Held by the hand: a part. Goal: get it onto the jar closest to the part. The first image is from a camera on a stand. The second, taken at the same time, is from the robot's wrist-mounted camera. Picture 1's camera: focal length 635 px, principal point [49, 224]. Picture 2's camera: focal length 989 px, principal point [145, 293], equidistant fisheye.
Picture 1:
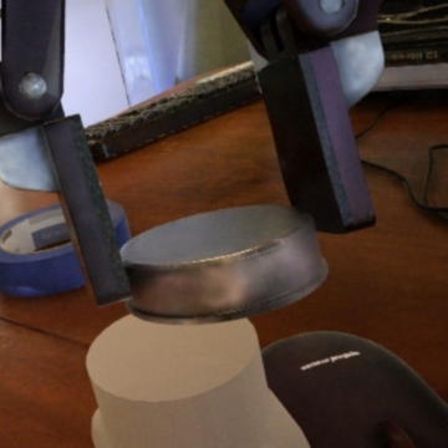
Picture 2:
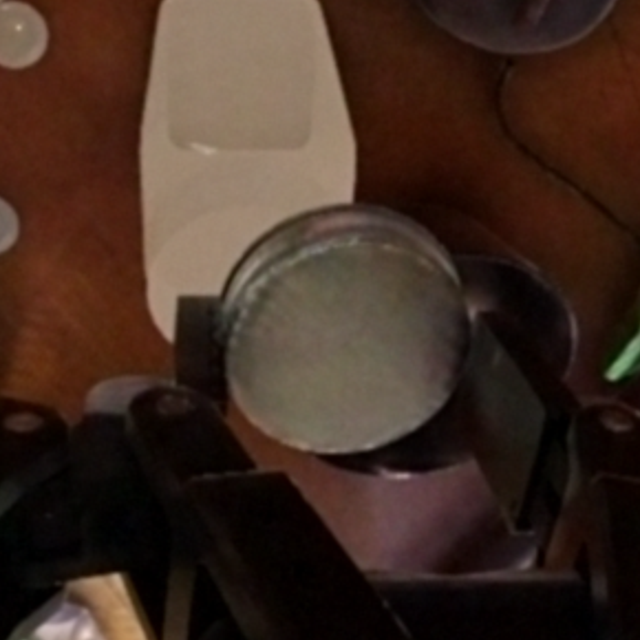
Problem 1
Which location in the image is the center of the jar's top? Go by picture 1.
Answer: [168, 345]

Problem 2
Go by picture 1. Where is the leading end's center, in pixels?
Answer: [222, 284]

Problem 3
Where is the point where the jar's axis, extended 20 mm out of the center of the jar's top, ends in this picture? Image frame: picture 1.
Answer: [149, 265]

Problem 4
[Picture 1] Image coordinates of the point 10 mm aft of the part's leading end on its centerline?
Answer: [212, 241]

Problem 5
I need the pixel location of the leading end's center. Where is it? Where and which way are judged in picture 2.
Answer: [339, 318]

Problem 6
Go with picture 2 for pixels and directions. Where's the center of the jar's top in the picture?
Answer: [249, 293]

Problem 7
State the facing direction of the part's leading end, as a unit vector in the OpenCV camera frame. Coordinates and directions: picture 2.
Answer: [0.02, -0.49, 0.87]

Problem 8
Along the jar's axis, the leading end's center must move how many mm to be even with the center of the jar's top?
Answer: 8.9 mm

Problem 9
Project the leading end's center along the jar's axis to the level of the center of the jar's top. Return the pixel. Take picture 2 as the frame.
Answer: [334, 286]

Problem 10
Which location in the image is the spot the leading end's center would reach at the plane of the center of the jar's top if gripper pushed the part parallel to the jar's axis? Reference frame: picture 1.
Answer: [229, 318]

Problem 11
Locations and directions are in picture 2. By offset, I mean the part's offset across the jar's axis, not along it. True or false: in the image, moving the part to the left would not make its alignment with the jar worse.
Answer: True

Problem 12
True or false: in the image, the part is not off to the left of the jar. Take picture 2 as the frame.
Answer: True

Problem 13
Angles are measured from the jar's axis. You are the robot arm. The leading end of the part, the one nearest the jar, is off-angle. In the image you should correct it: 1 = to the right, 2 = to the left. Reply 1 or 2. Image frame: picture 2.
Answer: 1

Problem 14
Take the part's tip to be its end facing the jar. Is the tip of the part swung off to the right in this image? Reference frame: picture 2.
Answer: No.

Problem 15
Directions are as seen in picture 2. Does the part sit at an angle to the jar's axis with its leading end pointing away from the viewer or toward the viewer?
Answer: away

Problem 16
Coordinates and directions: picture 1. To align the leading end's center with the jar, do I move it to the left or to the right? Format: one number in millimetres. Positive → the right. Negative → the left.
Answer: -14.2
